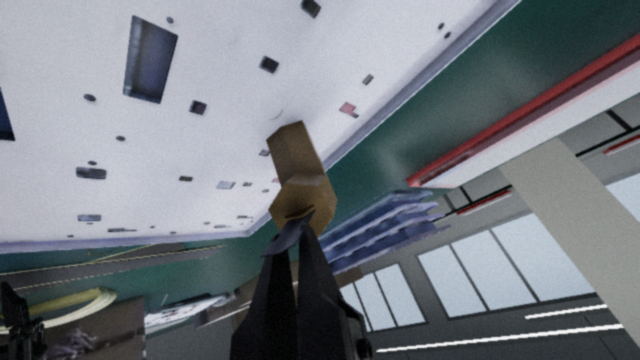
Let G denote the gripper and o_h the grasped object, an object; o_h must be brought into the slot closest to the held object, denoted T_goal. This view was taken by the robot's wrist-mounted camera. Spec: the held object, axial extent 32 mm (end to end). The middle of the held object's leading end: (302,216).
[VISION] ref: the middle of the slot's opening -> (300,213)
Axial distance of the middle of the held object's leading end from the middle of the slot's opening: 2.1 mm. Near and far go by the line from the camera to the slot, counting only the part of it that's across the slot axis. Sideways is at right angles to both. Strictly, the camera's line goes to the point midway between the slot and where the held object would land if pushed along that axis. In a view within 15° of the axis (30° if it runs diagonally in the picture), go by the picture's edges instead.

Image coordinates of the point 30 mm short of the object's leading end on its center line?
(279,250)

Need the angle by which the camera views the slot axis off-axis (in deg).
24 degrees

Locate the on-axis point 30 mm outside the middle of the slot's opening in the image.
(281,242)

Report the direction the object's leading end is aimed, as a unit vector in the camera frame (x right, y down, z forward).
[0.20, -0.26, 0.95]

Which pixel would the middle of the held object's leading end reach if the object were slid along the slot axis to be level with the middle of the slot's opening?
(303,214)

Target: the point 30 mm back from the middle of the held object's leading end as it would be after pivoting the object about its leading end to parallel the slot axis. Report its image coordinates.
(284,246)

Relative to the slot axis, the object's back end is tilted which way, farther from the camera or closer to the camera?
farther

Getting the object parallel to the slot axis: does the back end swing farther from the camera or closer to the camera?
closer
